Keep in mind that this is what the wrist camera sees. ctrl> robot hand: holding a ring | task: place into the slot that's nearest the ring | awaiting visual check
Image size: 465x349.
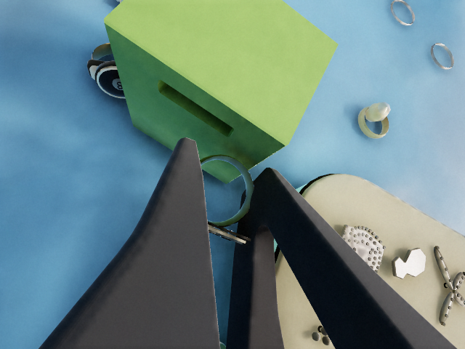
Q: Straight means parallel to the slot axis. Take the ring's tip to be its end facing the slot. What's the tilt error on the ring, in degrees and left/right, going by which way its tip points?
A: 8° left
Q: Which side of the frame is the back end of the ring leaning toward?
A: Right
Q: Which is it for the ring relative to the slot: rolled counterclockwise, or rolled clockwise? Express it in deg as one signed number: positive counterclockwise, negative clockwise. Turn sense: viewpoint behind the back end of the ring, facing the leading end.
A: -8
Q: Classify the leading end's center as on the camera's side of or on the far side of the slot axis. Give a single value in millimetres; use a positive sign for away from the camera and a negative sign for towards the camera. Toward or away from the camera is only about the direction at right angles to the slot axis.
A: +9.2
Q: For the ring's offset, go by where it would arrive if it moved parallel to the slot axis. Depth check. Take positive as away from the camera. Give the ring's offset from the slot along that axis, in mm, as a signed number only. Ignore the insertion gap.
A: +9.2
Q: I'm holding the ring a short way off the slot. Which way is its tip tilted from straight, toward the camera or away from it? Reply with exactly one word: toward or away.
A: toward
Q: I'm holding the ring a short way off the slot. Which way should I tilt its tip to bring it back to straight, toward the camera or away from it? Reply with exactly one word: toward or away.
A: away
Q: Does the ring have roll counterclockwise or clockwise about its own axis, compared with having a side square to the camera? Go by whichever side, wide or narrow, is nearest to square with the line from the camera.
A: Clockwise
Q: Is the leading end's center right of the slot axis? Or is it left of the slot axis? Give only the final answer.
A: Right
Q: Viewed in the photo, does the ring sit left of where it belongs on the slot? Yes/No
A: No
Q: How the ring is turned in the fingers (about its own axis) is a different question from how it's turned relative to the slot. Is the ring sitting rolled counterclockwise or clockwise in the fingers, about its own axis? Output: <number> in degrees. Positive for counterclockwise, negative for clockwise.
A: +3
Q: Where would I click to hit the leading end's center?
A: (233, 158)
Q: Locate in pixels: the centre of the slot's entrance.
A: (196, 110)
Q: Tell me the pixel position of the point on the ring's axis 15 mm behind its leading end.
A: (212, 208)
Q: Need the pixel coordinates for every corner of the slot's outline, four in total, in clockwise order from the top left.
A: (157, 77), (236, 129), (229, 138), (157, 91)
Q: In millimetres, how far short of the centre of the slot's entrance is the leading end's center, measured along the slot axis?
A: 1.3 mm
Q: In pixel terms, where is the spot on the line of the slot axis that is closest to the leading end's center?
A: (193, 114)
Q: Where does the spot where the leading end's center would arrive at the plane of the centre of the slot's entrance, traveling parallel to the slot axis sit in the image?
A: (235, 154)
